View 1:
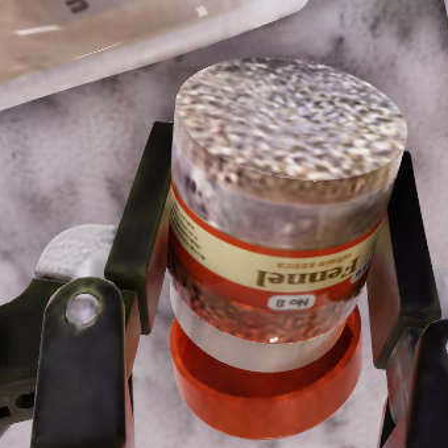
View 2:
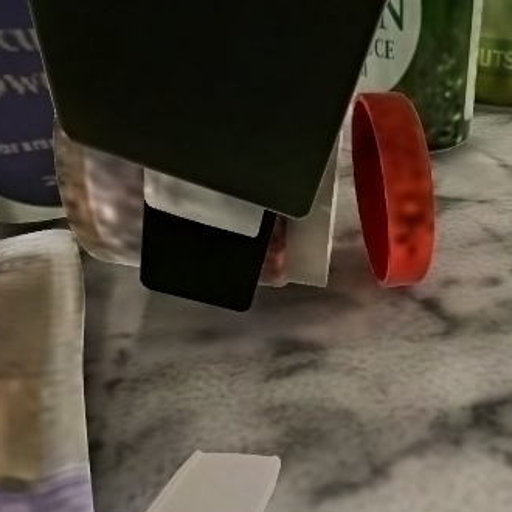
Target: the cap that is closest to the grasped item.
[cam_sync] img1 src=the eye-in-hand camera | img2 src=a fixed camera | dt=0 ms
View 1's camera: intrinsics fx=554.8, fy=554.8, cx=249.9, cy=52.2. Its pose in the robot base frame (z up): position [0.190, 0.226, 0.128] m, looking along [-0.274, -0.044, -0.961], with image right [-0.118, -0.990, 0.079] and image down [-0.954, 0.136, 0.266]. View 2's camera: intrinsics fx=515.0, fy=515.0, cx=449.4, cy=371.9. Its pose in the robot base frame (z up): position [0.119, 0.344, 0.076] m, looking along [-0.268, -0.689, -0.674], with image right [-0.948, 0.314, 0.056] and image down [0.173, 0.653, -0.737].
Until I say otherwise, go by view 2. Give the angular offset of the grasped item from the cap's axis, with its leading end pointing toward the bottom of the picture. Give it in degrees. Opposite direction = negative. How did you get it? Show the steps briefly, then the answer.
Leading end at (334,202)
30 mm back along its center line: (198,178)
If it were straight, that would be at (198,214)
The difference has a component of 37.6 px toward the top of the picture
At about 4.86 px/mm, that's 37.6 / 4.86 = 7.7 mm
Its rear end leans asin(7.7 / 30) = 15° that way, so its leading end points toward the bottom of the picture
Final answer: 15

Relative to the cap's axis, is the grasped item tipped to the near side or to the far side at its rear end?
Far side
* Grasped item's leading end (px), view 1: (259,288)
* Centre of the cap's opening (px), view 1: (264,320)
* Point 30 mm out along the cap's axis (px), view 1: (248,205)
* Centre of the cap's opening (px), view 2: (369,196)
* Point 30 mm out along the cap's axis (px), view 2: (237,208)
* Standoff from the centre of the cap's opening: 8.3 mm
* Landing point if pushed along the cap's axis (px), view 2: (369,199)
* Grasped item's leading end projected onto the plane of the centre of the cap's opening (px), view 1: (263,318)
